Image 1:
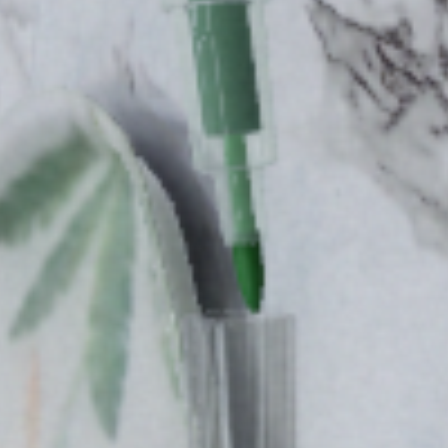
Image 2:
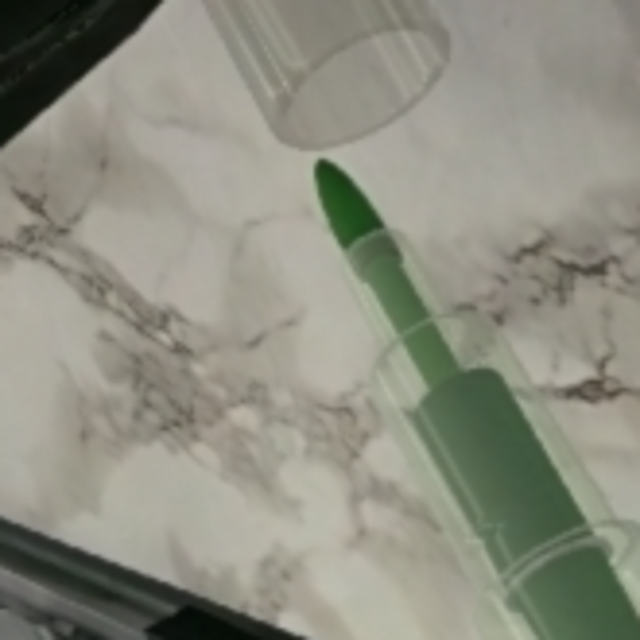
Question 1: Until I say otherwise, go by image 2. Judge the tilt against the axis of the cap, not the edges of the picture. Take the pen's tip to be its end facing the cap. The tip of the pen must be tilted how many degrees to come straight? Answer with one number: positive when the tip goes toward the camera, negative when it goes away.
+7°
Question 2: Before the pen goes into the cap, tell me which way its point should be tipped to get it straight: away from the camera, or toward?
Toward
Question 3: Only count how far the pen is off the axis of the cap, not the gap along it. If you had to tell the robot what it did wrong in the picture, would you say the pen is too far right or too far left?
I'd say it's too far left.
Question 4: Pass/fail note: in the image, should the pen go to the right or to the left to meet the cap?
To the right
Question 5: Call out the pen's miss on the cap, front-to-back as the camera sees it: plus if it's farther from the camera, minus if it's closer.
+3.2 mm
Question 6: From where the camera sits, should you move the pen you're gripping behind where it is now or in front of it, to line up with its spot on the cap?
In front
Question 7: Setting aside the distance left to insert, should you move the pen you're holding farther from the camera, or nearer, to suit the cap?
Nearer
